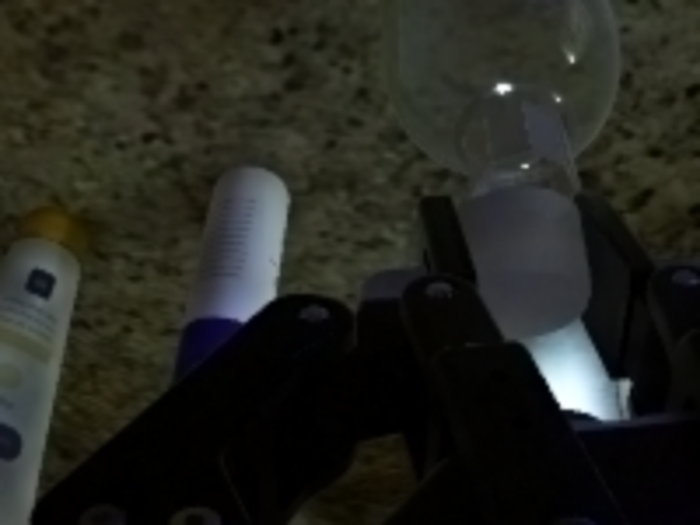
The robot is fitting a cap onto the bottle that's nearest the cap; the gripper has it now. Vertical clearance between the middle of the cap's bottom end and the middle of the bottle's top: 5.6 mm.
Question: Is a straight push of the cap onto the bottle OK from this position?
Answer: Not yet. Swing the cap's rear end 9 degrees towards the camera, pivoting on its leading end. Move the cap 4.2 mm right and 3.9 mm towards the camera. Then slide it straight on.

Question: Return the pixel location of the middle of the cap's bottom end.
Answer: [512, 228]

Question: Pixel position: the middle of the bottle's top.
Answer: [527, 191]

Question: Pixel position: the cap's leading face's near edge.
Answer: [504, 187]

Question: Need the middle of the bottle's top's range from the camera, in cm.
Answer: 17.5 cm

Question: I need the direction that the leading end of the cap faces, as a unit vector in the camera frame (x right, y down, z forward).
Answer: [0.03, -0.75, 0.66]

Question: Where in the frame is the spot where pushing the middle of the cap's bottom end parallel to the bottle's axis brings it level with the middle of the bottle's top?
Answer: [509, 208]

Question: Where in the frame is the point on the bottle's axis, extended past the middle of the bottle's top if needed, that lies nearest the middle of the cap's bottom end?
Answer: [530, 211]

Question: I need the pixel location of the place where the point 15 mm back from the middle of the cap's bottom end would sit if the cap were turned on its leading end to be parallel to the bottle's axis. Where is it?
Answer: [521, 284]

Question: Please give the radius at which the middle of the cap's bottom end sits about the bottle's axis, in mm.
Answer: 5.7 mm

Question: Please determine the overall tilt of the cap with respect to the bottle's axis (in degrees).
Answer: 9 degrees
